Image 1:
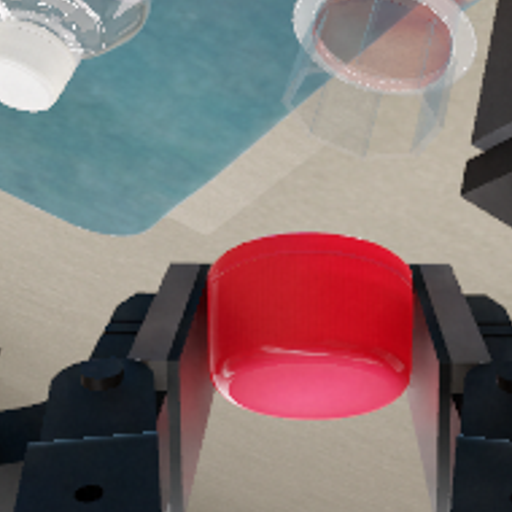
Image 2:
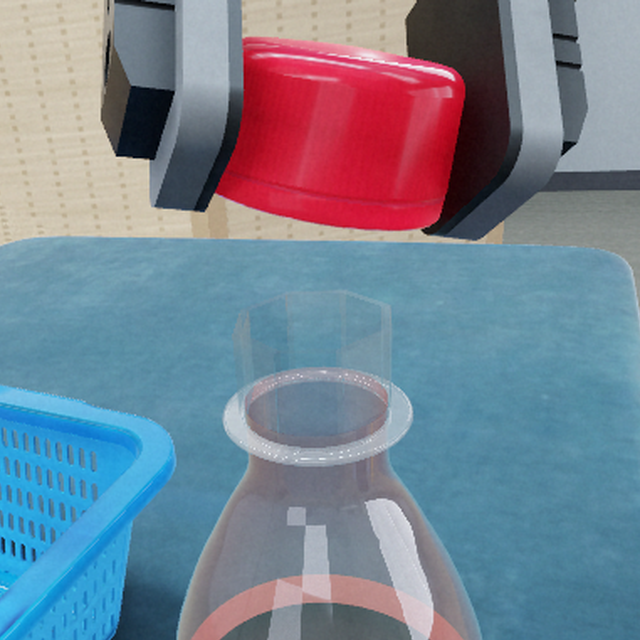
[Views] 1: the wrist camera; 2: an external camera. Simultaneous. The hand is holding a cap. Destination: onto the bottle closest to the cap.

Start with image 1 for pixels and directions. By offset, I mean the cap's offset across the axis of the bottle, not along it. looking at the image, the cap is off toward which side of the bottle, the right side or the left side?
the left side
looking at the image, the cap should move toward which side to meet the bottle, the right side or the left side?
the right side
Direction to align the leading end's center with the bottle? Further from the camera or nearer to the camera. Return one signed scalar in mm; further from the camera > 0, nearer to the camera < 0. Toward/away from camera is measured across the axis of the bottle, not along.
-13.1
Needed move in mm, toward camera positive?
13.1 mm
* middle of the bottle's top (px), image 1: [360, 115]
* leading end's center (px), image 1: [310, 278]
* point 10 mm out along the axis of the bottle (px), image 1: [346, 166]
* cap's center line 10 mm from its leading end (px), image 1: [309, 340]
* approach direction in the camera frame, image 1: [0.27, -0.75, 0.61]
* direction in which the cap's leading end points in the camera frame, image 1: [0.02, -0.78, 0.63]
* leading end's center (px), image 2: [316, 196]
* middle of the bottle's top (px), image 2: [312, 319]
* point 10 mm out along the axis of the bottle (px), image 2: [310, 260]
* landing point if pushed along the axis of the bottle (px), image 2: [321, 355]
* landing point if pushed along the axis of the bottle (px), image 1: [344, 155]
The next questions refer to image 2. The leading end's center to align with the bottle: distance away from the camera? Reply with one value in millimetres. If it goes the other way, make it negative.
13.1
